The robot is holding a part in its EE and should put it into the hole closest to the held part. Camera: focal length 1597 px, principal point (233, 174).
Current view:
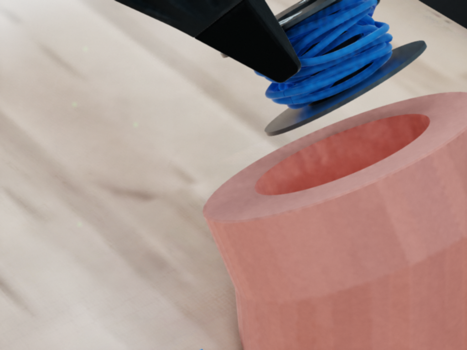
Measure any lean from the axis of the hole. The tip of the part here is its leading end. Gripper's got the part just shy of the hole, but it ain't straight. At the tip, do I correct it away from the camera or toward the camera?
Away
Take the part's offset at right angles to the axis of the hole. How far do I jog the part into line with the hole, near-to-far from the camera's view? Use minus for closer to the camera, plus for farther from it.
-11.7 mm
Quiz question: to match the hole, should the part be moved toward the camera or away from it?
Toward it
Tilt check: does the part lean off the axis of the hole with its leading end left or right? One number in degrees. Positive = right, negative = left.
7
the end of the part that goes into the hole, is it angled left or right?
right
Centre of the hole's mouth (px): (341, 153)
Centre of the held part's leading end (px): (345, 89)
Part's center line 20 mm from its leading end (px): (320, 45)
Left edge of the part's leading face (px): (266, 134)
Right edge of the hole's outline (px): (429, 118)
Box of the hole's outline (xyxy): [254, 114, 430, 195]
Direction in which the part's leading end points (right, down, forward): [0.49, 0.86, 0.14]
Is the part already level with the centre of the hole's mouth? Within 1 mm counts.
No
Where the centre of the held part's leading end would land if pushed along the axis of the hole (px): (364, 136)
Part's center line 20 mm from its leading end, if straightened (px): (327, 42)
